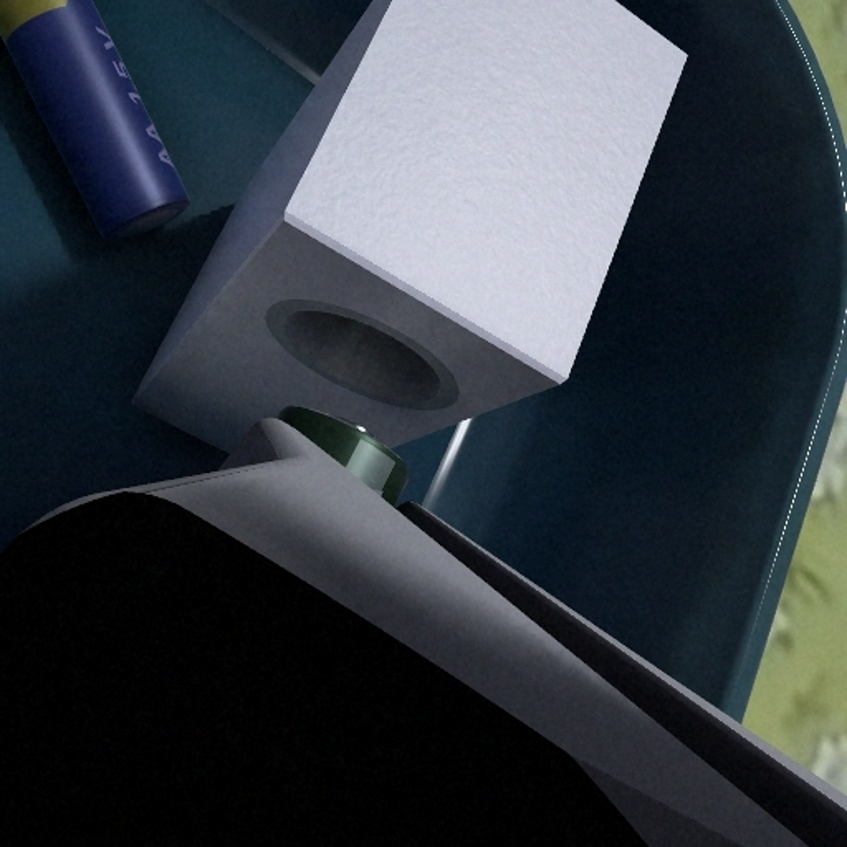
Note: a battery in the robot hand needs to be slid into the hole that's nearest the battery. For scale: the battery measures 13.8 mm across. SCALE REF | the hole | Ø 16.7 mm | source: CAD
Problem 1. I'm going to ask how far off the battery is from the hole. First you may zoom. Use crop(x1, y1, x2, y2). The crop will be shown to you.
crop(290, 220, 590, 520)
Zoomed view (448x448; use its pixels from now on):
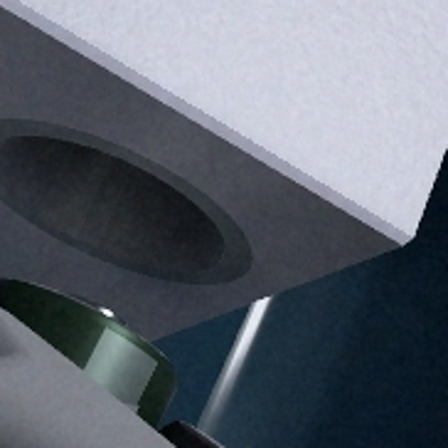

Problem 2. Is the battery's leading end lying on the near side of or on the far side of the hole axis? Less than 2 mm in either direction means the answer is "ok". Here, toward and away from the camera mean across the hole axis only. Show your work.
Leading end at (96, 309), hole at (107, 207)
Gap along the axis ≈ 6.6 mm
Pushed straight in, it lands at (134, 221)
Its miss has a component of 1.8 px to the far side
Scale that way ≈ 5.46 px/mm
Offset = 1.8 / 5.46 = 0.3 mm
=> ok

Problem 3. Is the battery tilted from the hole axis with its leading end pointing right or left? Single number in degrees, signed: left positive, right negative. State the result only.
-4

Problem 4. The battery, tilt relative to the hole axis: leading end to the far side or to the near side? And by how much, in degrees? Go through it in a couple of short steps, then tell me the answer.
If it were straight, the battery would be seen about 73° from end-on
It's seen about 77° from end-on
Its back end leans 77 - 73 = 4° to the far side, so its leading end points to the near side
=> 4° to the near side
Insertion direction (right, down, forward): [0.37, -0.87, 0.33]
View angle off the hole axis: 69°
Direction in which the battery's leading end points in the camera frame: [0.43, -0.86, 0.26]
